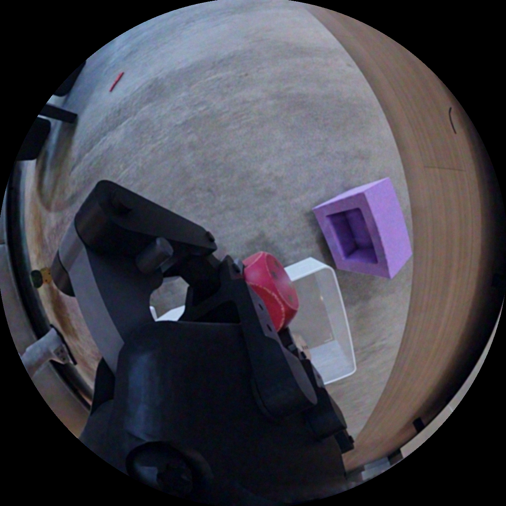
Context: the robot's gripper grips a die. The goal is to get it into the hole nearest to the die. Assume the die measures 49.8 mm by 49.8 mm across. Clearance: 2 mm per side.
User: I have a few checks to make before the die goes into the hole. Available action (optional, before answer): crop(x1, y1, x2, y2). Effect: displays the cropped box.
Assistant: crop(220, 150, 420, 350)
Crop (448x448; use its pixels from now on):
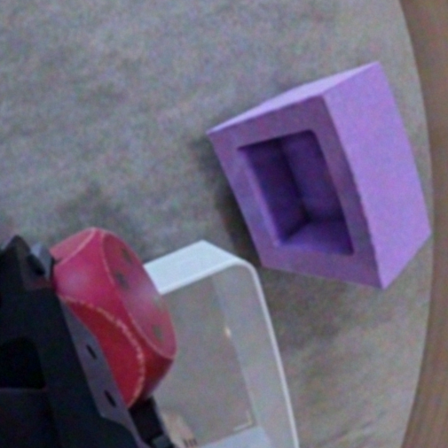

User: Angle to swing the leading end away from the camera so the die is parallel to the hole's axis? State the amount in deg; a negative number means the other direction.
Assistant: 28

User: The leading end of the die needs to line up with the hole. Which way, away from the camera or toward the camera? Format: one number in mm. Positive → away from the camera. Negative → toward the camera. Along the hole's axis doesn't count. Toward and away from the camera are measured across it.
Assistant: 17

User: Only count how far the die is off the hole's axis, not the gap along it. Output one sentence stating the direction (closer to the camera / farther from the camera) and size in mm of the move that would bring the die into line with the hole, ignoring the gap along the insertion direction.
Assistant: Move it 17 mm farther from the camera.

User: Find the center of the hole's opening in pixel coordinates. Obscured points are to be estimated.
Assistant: (292, 196)

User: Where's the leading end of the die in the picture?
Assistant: (142, 293)

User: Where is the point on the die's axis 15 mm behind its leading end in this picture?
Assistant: (103, 314)

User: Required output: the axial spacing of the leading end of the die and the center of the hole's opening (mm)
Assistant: 83 mm

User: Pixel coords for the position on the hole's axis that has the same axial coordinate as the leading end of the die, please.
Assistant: (134, 299)

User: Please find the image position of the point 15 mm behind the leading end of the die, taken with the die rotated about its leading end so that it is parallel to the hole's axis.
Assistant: (102, 317)

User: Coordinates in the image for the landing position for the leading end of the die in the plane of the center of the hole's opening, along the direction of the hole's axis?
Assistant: (312, 181)
